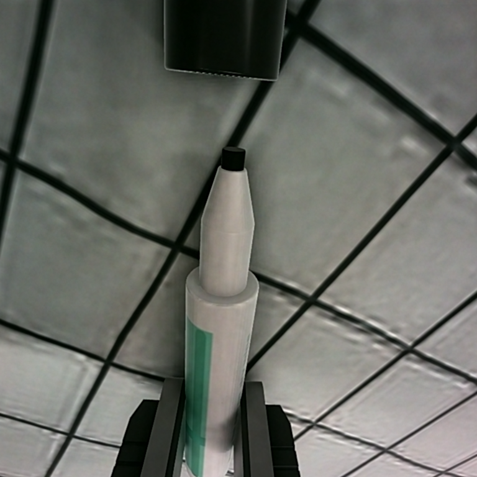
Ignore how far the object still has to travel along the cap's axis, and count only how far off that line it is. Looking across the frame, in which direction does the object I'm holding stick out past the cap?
To the right.
